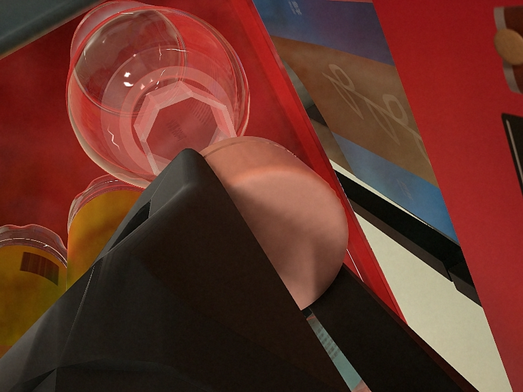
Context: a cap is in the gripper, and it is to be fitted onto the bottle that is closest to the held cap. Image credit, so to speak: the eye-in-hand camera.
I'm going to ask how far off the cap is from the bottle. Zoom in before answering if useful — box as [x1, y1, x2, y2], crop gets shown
[70, 60, 340, 330]
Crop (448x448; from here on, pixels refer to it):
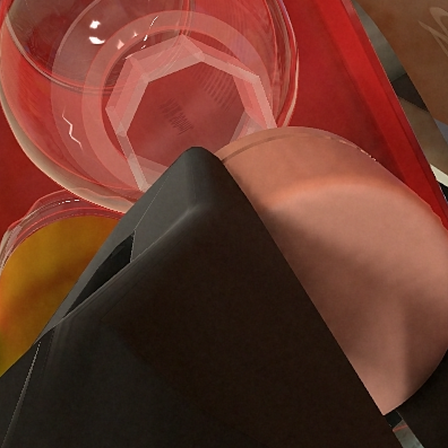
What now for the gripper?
Move the cap 4.3 mm left and 6.3 mm up in the image. Then push it straight on.
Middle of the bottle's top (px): (199, 133)
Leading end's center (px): (286, 246)
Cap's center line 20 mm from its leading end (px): (335, 313)
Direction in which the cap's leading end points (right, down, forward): [-0.28, -0.32, 0.91]
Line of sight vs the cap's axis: 25.0°
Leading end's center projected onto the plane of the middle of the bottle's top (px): (229, 171)
